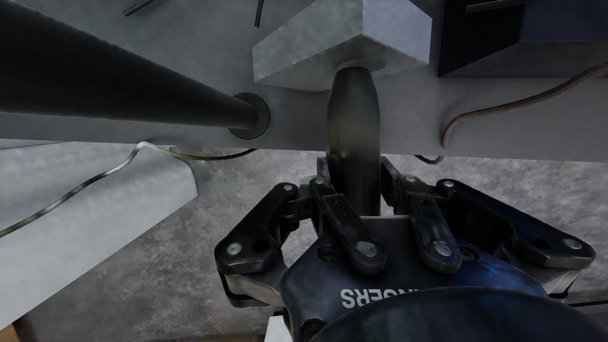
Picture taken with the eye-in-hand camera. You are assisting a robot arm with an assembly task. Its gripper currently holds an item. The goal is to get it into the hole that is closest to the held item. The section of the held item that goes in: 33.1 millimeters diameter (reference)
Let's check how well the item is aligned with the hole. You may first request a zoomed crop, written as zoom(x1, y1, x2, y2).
zoom(230, 20, 450, 240)
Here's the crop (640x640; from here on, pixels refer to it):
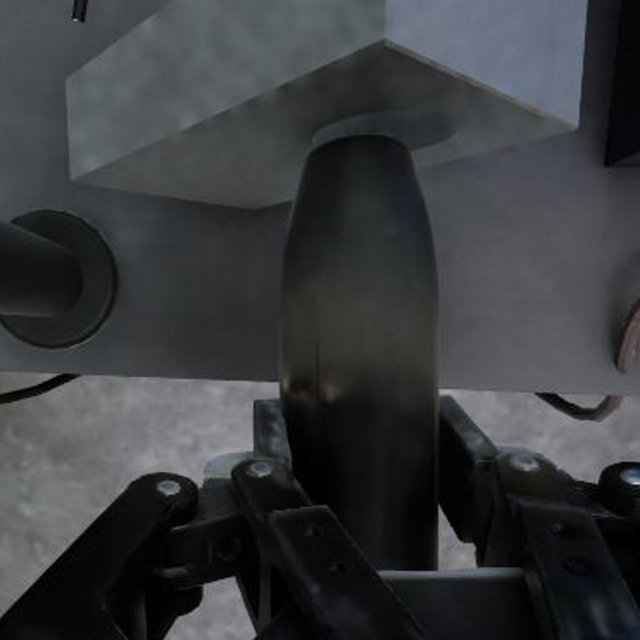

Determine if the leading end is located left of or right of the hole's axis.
left

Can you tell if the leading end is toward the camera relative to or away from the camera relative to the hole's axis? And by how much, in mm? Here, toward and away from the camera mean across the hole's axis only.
away, 0.1 mm

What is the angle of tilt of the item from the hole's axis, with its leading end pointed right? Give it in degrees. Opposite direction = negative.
-1.4

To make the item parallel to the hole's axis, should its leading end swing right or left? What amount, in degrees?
right, 1.4°

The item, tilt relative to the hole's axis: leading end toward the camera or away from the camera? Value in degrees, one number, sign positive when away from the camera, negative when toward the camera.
5.0

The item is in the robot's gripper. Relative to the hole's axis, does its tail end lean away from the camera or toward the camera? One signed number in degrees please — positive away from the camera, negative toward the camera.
-5.0

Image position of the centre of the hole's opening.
(383, 135)

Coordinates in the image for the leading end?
(356, 151)

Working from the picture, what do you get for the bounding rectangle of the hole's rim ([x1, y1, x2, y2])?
[312, 110, 459, 155]

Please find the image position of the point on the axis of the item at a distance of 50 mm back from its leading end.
(356, 357)

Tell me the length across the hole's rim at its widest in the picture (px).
147 px

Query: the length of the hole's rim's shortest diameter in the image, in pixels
43 px

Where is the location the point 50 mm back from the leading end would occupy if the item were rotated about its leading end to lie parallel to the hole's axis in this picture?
(352, 358)

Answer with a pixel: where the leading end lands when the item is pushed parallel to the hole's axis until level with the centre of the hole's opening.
(356, 137)
